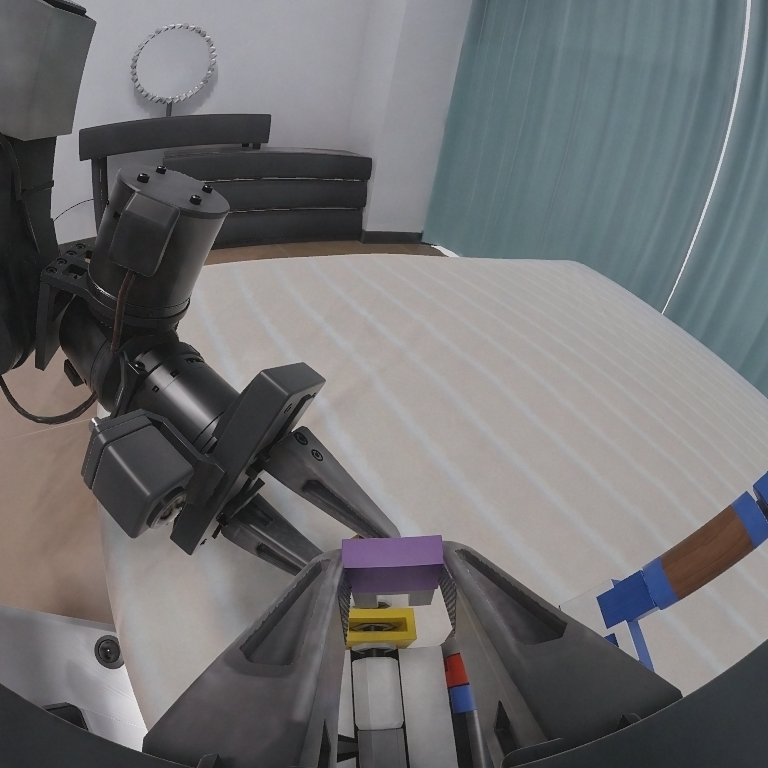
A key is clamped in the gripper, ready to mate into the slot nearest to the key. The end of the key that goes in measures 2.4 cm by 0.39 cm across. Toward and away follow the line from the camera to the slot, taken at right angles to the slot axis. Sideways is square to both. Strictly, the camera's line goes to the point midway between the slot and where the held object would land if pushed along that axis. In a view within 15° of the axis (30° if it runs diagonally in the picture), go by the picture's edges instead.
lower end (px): [393, 604]
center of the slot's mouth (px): [378, 625]
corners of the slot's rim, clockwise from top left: [348, 618], [406, 617], [407, 631], [348, 632]
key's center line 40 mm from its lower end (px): [392, 556]
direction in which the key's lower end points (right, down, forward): [0.02, 0.78, 0.63]
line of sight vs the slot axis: 17.8°
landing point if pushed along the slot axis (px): [375, 632]
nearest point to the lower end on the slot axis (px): [396, 596]

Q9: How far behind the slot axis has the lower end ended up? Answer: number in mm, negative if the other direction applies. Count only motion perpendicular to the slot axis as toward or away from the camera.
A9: -3.4

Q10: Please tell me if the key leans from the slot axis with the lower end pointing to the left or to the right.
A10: right

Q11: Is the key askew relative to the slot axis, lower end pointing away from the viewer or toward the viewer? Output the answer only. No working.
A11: away

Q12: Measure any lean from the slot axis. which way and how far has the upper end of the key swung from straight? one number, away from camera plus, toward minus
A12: -6.7°
